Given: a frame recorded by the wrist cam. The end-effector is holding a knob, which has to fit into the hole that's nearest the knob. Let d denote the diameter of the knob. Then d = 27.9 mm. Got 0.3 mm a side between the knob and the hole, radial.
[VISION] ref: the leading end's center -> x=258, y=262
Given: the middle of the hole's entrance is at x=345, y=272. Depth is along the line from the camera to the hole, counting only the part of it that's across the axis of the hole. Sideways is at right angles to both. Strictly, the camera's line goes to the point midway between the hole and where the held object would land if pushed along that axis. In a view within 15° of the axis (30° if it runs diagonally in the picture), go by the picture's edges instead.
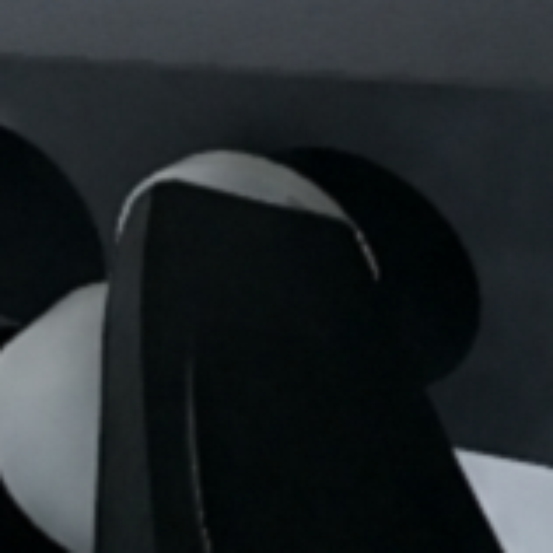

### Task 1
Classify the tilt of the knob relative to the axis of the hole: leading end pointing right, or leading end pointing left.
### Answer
left

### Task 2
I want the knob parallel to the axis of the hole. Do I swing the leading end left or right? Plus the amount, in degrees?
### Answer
right, 3°

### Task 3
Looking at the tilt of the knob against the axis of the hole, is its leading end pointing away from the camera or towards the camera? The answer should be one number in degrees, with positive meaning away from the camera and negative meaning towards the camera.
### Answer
0
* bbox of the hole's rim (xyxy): [221, 147, 481, 390]
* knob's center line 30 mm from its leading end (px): x=102, y=466
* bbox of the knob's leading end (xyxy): [143, 148, 383, 368]
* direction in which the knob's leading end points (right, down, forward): [0.47, -0.51, 0.72]
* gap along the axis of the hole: 3.6 mm
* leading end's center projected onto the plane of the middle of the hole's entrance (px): x=276, y=243
